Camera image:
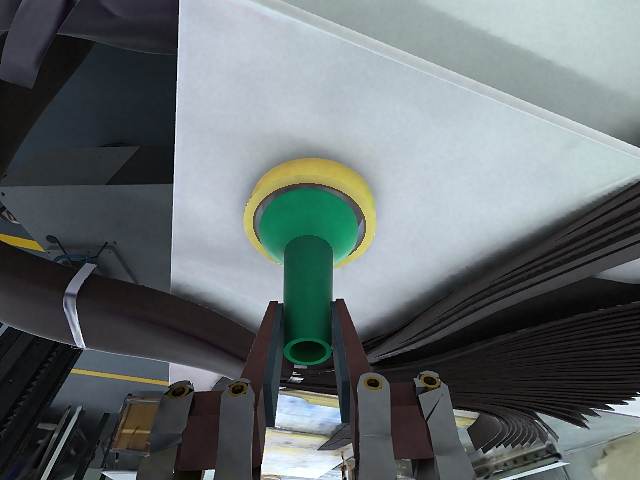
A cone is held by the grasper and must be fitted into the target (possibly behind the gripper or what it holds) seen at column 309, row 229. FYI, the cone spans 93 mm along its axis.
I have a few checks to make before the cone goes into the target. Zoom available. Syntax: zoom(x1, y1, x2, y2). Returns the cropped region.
zoom(160, 130, 470, 440)
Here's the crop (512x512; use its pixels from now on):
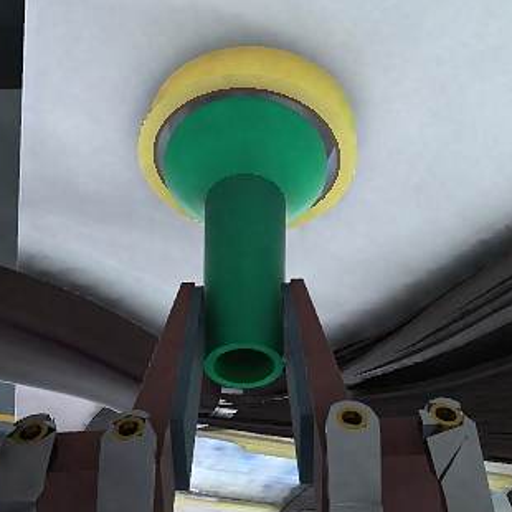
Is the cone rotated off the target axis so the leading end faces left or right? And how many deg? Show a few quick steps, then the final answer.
Leading end at (245, 168)
50 mm back along its center line: (243, 253)
If it were straight, that would be at (239, 261)
The difference has a component of 3.5 px right
At about 2.83 px/mm, that's 3.5 / 2.83 = 1.2 mm
Its tail end leans asin(1.2 / 50) = 1° that way, so its leading end points left
Answer: Left, 1°
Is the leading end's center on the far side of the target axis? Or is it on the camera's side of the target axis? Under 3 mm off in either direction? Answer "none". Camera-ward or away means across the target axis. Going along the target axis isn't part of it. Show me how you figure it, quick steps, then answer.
Leading end at (245, 168), target at (247, 164)
Gap along the axis ≈ 7.7 mm
Pushed straight in, it lands at (246, 157)
Its miss has a component of 7.7 px towards the camera
Scale that way ≈ 1.72 px/mm
Offset = 7.7 / 1.72 = 4.5 mm
Answer: Camera's side
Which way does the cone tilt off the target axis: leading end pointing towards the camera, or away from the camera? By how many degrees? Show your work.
If it were straight, the cone would be seen about 42° from end-on
It's seen about 37° from end-on
Its tail end leans 42 - 37 = 5° towards the camera, so its leading end points away from the camera
Answer: Away, 5°
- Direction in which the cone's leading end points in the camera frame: [-0.02, -0.62, 0.79]
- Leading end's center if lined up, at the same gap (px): (246, 176)
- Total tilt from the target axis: 5°
